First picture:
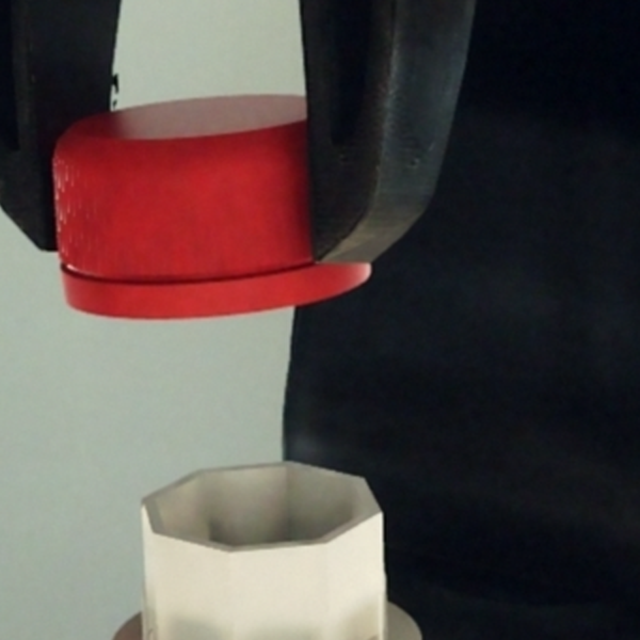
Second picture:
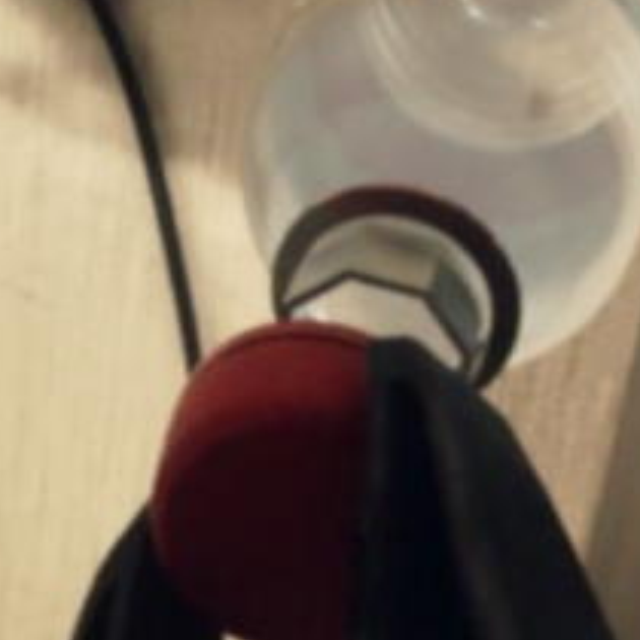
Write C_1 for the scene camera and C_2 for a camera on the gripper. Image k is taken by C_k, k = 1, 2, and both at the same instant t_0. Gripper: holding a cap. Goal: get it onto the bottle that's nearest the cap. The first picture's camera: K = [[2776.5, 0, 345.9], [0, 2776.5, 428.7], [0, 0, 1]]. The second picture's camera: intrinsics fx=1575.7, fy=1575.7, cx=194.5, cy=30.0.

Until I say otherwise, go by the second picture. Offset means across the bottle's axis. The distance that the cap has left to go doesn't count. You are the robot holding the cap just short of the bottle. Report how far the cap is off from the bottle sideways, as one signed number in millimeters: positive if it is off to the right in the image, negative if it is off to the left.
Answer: -2.4 mm
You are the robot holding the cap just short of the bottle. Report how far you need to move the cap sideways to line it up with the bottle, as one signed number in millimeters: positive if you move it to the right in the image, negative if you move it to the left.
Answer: +2.4 mm
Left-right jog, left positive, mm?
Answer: -2.4 mm
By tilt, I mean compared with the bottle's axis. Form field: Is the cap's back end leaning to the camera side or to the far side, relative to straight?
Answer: The back end leans 3° to the camera side.
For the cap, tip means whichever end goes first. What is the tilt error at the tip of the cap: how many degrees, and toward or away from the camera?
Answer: 3° away from the camera
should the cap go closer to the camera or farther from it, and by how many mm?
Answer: farther from the camera, 3.4 mm
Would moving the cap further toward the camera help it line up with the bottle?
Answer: No
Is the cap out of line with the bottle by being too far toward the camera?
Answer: Yes
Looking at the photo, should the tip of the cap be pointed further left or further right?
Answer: It should be pointed further right.
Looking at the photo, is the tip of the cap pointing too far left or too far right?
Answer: It's pointing too far left.
